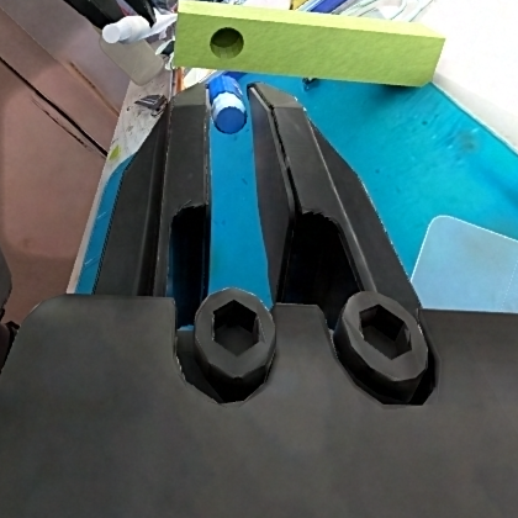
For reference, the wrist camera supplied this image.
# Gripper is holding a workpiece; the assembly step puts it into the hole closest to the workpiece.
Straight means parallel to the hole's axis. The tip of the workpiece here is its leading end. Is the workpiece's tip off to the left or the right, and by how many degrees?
The left, 2°
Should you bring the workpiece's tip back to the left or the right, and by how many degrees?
The right, 2°
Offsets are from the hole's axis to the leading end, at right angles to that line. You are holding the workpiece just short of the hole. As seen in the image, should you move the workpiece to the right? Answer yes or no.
Yes
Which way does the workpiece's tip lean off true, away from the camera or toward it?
Away
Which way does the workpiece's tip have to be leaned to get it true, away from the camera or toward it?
Toward
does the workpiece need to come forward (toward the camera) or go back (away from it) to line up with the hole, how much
forward, 3.8 mm
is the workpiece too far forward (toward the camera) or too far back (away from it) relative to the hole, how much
too far back, 3.8 mm
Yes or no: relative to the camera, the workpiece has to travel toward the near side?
Yes
